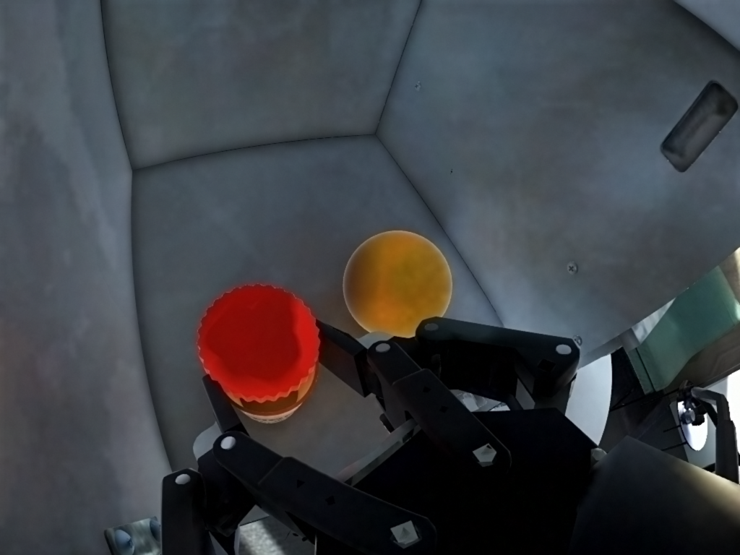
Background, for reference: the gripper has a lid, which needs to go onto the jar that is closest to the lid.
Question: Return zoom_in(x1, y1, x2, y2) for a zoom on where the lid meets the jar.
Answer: zoom_in(150, 290, 360, 500)
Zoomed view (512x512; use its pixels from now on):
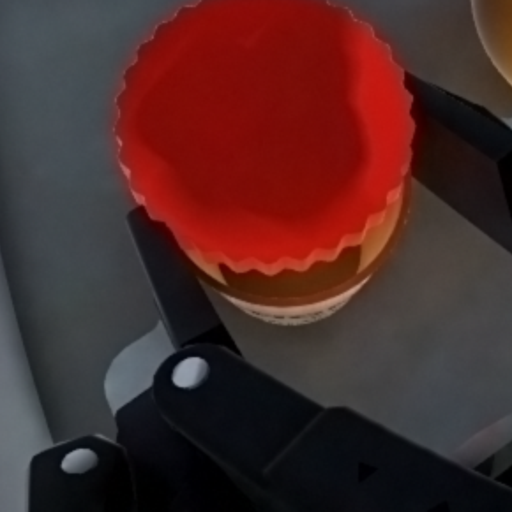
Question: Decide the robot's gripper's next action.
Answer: Shift the lid 1.8 mm to the right and 7.4 mm toward the viewer. Then push it straight on.
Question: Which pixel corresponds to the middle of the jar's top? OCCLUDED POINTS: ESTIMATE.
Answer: x=280, y=175
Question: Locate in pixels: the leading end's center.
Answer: x=265, y=132
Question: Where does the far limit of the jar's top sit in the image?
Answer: x=268, y=56
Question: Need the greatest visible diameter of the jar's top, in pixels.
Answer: 263 px
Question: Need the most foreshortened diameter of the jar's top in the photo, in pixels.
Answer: 248 px
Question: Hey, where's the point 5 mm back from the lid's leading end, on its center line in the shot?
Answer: x=264, y=120
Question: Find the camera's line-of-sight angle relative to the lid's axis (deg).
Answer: 23°
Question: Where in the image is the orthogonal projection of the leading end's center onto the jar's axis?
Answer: x=280, y=172
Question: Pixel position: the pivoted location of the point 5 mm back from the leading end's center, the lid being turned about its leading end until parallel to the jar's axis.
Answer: x=263, y=121
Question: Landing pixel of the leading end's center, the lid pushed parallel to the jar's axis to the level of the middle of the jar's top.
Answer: x=265, y=136
